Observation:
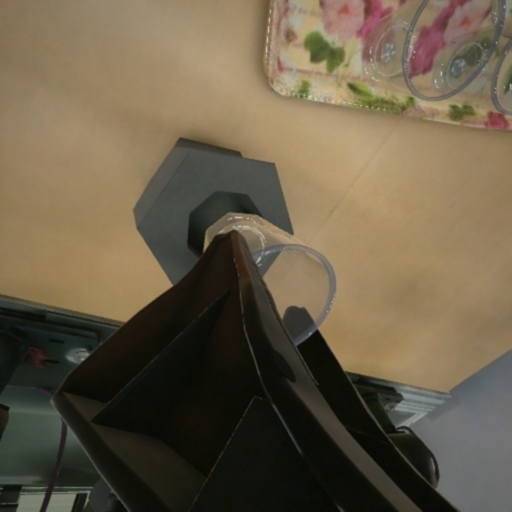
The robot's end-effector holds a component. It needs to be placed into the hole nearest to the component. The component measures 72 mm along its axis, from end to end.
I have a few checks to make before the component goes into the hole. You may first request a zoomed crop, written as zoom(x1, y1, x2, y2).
zoom(130, 150, 310, 330)
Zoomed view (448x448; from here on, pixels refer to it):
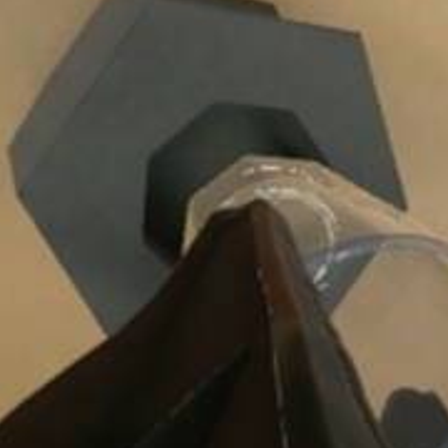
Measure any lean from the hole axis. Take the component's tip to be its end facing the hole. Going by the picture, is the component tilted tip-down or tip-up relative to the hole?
tip-up
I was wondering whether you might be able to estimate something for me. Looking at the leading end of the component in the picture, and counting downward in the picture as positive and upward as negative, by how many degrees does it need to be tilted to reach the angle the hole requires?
+4°
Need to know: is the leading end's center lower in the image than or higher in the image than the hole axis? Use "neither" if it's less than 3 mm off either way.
lower
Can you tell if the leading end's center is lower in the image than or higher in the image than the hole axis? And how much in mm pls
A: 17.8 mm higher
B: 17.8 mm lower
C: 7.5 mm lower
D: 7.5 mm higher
C
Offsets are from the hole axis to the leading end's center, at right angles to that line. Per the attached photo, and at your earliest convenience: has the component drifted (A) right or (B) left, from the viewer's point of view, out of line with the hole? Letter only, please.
A
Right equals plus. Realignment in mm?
-4.0 mm
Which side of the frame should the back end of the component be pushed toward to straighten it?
Right
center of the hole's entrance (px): [242, 203]
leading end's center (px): [265, 234]
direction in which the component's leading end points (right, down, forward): [-0.33, -0.45, 0.83]
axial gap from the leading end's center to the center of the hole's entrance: 7.2 mm
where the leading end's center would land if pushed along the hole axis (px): [256, 226]
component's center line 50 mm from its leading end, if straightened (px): [352, 308]
